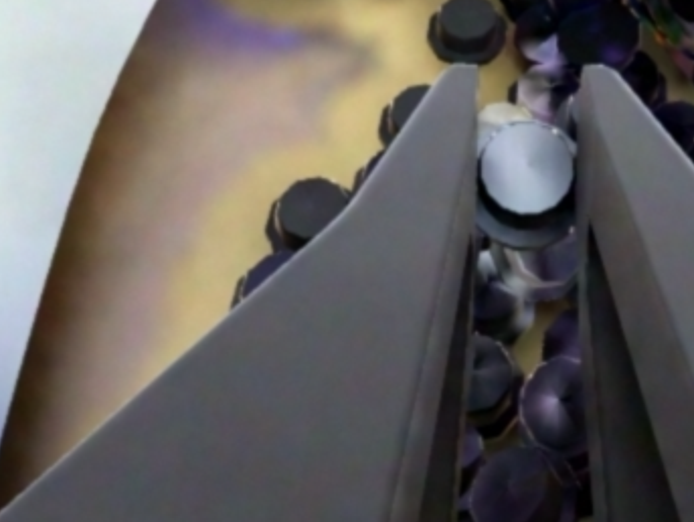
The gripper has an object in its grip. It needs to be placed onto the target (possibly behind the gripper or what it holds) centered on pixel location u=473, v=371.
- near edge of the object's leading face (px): (521, 251)
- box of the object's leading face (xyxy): [461, 124, 588, 250]
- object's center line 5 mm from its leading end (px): (527, 167)
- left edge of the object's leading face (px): (460, 180)
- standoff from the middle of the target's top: 35 mm
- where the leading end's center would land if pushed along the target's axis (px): (509, 353)
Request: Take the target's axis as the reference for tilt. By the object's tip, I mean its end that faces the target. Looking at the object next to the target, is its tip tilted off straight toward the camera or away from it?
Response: Its tip is tilted off away from the camera.
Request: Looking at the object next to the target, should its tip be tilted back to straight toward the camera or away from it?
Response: Its tip should be tilted back toward the camera.
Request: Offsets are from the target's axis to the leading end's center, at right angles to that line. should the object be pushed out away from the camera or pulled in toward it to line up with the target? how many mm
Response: pulled in toward the camera, 2 mm
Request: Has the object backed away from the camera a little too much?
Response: Yes
